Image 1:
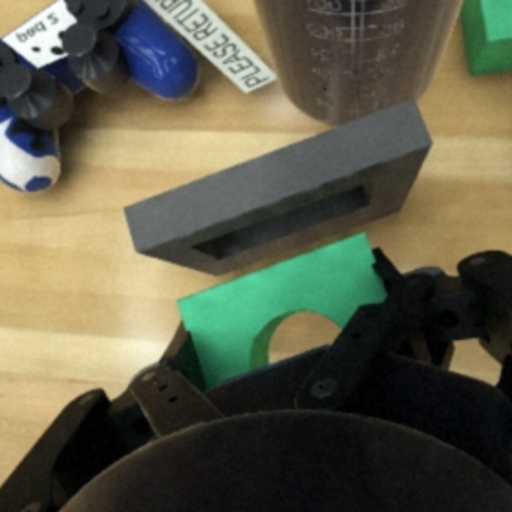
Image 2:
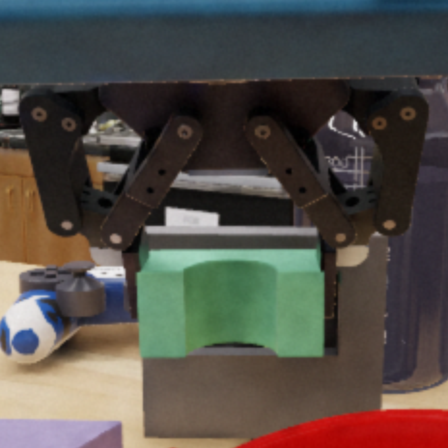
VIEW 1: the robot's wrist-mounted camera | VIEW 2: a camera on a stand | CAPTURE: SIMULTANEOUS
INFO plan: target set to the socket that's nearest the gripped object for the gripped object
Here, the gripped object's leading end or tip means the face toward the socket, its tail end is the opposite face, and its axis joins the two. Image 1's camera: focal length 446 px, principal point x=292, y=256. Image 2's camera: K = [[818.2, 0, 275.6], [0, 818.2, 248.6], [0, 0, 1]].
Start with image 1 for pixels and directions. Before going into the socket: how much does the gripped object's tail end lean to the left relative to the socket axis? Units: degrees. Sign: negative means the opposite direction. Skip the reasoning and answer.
0
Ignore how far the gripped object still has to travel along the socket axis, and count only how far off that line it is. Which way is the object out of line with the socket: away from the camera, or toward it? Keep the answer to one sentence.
It is out of line toward the camera.
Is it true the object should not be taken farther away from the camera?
No
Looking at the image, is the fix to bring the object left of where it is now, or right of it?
The fix is to bring it right.
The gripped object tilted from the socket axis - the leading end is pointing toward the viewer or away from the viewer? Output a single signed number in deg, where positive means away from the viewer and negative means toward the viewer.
-1
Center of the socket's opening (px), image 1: x=287, y=224
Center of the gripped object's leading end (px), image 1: x=276, y=270
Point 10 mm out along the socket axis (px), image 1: x=294, y=245
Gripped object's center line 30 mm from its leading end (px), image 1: x=301, y=342
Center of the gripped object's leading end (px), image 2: x=235, y=289
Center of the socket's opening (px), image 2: x=256, y=313
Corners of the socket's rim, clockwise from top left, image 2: x=171, y=269, x=341, y=271, x=338, y=356, x=173, y=354
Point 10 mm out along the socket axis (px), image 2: x=255, y=319
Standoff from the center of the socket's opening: 20.3 mm
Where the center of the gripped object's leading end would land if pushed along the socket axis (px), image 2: x=237, y=278
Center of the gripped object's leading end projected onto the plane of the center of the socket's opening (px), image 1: x=261, y=223
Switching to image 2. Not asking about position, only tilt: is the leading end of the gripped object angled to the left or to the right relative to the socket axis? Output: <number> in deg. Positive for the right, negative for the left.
0
